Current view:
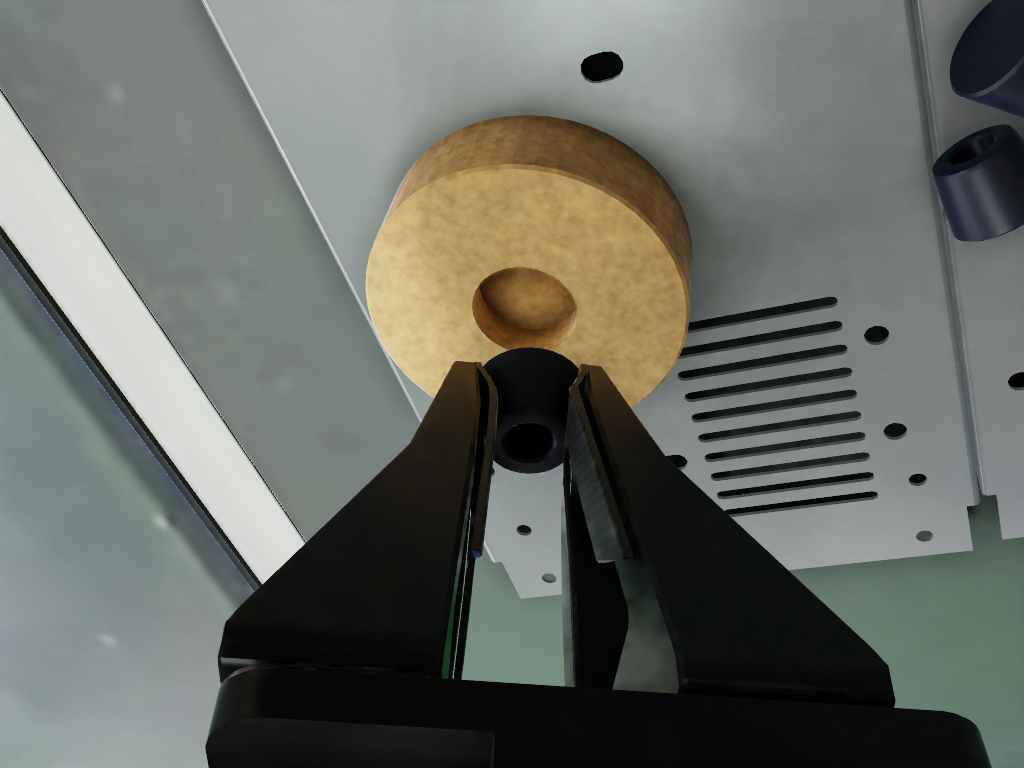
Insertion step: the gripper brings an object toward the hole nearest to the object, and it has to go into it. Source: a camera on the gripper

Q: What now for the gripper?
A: Tilt the object's rear end 7° left, pivoting on its leading end. Shift the object 0.0040 m left and 0.0057 m to the far side. Then push it straight in.
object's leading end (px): [530, 389]
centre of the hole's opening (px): [524, 311]
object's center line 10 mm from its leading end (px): [529, 431]
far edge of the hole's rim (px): [515, 351]
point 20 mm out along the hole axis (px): [507, 380]
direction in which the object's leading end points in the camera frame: [0.03, -0.65, 0.76]
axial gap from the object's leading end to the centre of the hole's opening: 0.0276 m
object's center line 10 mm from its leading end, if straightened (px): [521, 430]
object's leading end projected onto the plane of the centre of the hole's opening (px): [551, 291]
